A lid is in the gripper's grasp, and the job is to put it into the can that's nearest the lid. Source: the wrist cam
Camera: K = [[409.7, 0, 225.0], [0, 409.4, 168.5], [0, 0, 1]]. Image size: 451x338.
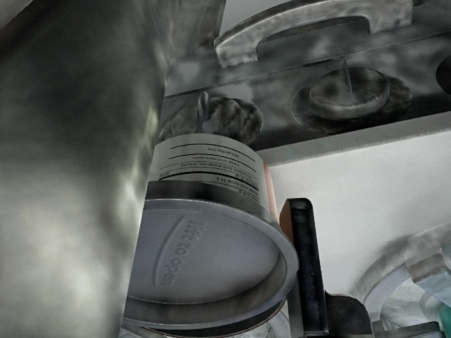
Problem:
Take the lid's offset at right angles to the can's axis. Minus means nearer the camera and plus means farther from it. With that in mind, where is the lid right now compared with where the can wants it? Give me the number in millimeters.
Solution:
-35 mm

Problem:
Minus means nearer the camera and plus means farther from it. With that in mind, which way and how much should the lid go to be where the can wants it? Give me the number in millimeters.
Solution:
+35 mm

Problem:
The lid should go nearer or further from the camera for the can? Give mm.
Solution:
Further, 35 mm.

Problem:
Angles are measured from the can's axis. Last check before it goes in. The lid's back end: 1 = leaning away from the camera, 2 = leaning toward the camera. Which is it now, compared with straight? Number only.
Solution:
1

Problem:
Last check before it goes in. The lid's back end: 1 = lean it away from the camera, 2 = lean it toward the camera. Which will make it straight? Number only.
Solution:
2

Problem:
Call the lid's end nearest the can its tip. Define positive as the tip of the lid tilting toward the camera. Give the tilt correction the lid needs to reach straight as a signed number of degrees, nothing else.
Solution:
-5

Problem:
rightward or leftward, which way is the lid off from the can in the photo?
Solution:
leftward

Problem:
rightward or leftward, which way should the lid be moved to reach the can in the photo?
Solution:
rightward

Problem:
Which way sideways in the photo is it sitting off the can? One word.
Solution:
left
